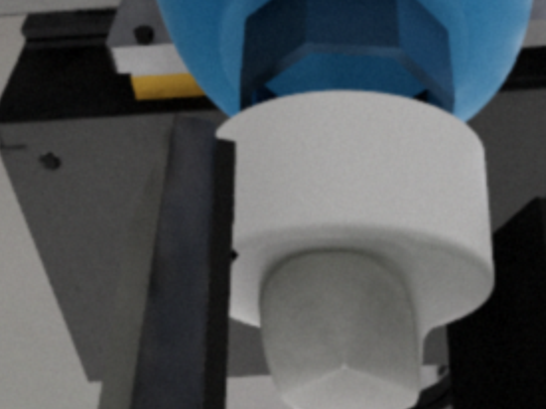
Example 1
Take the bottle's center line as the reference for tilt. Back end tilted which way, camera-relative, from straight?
Away from the camera.

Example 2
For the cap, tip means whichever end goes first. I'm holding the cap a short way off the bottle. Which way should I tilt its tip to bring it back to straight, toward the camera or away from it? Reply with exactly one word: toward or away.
away
